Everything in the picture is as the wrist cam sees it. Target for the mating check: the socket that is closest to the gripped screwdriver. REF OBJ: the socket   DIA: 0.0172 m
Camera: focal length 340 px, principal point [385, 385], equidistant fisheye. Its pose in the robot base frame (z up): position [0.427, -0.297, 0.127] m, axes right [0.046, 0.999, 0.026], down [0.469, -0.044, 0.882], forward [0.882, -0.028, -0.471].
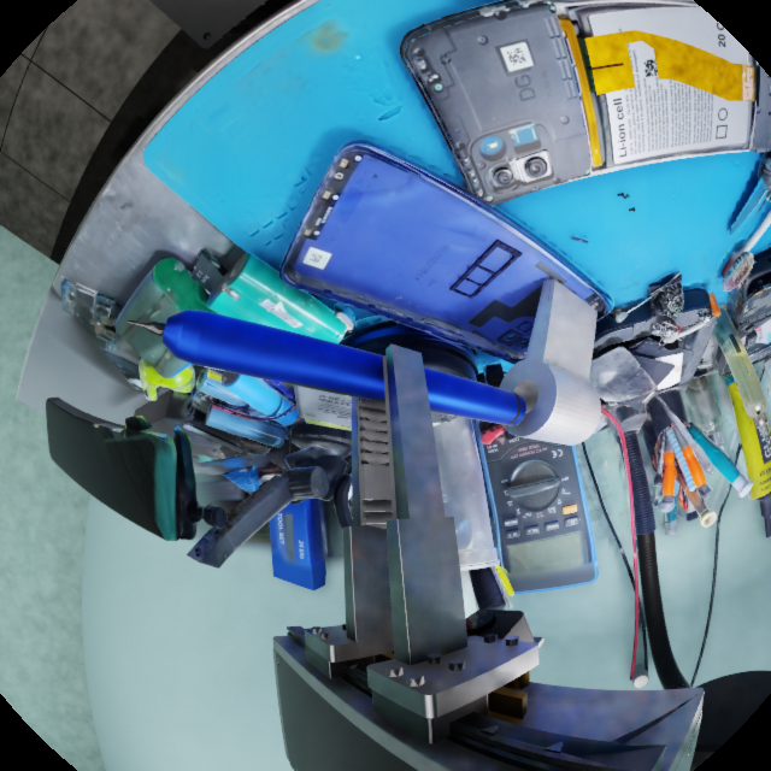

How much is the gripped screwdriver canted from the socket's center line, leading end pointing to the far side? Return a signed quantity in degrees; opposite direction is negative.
3.7

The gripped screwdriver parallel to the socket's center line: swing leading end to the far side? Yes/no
No

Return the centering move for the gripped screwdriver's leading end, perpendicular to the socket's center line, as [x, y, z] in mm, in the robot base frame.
[-4.5, 2.8, -5.5]

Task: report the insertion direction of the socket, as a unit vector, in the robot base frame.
[0.52, 0.85, 0.00]

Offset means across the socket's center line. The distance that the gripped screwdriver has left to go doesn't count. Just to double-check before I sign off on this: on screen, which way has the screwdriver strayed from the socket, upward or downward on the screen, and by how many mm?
Downward, 7.5 mm

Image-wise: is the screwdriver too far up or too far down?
Too far down

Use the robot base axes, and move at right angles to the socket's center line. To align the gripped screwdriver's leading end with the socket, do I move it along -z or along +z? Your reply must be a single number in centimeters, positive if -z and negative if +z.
0.55

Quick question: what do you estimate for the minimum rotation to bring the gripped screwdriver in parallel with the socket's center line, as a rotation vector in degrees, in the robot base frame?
[2, -1, 3]

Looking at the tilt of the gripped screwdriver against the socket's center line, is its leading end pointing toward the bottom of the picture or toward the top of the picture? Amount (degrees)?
0.6° up
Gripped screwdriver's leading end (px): [514, 409]
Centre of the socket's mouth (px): [524, 396]
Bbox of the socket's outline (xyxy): [511, 379, 538, 413]
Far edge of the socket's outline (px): [512, 393]
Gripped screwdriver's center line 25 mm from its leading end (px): [481, 402]
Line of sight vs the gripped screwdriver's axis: 38.3°
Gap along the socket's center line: 0.32 cm
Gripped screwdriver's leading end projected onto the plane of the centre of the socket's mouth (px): [518, 410]
